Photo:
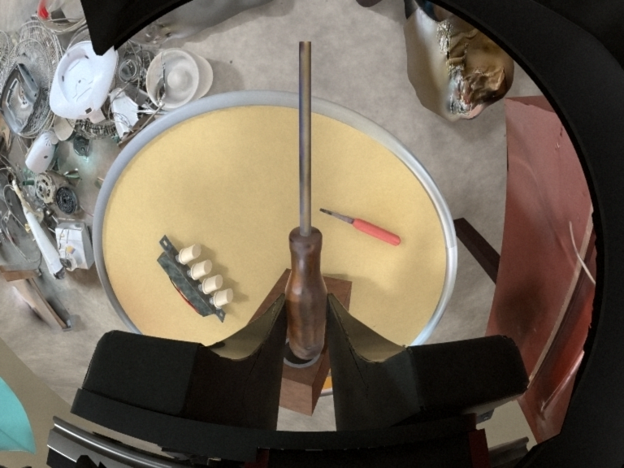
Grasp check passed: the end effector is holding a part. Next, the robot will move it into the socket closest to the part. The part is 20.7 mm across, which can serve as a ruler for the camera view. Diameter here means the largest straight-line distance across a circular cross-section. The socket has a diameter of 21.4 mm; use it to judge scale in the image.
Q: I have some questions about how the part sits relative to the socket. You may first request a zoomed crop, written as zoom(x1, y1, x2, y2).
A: zoom(250, 210, 420, 380)
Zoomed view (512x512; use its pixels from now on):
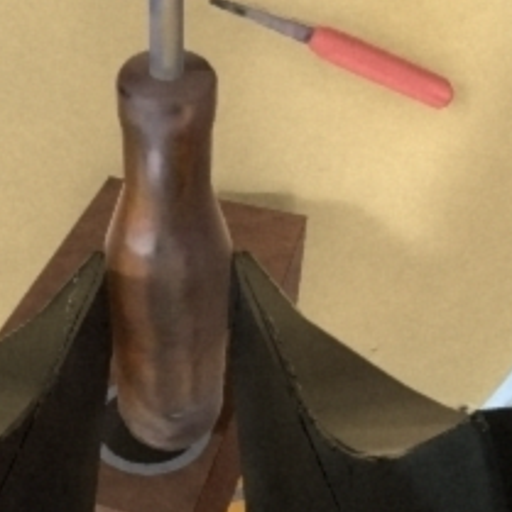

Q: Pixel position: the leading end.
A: [170, 417]

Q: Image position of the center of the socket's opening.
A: [148, 423]

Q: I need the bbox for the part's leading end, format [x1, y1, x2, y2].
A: [125, 382, 214, 454]

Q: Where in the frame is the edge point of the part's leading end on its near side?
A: [171, 454]

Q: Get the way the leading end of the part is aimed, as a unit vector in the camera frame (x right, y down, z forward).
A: [-0.01, 0.84, 0.54]

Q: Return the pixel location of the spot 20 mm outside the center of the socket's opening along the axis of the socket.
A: [146, 362]

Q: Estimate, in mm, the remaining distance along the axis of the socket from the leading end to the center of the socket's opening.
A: 4.9 mm

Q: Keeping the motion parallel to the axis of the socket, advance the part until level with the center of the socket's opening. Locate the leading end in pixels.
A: [170, 431]

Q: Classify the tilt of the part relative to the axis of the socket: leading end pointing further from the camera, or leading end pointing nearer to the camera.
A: Further

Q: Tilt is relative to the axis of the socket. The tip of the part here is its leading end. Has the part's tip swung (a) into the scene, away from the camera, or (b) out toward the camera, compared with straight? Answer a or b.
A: a

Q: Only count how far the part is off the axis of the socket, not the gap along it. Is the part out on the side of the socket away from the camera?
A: No

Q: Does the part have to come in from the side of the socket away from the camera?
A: No

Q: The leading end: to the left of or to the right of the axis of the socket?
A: Right
